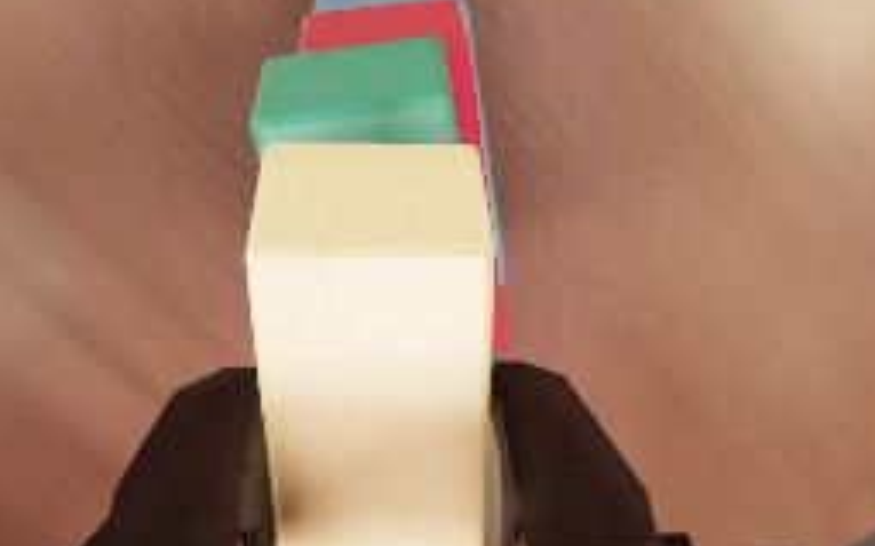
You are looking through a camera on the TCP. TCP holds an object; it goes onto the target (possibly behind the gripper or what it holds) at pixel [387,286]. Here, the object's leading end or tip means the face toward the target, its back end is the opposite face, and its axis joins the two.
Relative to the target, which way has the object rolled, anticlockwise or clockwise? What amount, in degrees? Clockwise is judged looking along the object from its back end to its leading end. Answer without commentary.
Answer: Clockwise, 9.3°
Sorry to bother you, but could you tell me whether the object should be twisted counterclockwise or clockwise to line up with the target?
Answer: Counterclockwise
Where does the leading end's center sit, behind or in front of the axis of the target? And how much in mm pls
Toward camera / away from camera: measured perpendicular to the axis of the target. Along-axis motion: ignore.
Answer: In front, 1 mm
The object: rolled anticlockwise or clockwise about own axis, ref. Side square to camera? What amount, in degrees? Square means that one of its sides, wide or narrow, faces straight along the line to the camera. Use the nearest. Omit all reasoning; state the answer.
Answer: Clockwise, 0.3°
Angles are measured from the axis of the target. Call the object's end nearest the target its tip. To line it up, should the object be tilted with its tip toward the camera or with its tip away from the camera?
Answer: Tilt it 3.7° with its tip away from the camera.
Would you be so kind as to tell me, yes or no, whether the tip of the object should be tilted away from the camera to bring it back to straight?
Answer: Yes
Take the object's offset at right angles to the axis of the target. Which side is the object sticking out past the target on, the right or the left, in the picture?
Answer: left
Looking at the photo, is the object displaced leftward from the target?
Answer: Yes
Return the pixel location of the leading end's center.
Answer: (377, 331)
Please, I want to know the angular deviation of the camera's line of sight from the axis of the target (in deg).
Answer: 28.1°
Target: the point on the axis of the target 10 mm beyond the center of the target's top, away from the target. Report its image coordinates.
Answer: (388, 317)
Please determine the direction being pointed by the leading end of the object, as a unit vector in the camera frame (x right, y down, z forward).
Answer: [-0.15, -0.61, 0.78]
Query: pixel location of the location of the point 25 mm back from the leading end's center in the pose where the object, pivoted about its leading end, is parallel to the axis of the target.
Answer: (379, 426)
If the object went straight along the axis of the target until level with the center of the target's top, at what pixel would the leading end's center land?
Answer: (376, 283)
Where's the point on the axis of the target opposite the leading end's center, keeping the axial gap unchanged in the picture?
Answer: (389, 334)
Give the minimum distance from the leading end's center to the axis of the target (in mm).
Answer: 2 mm
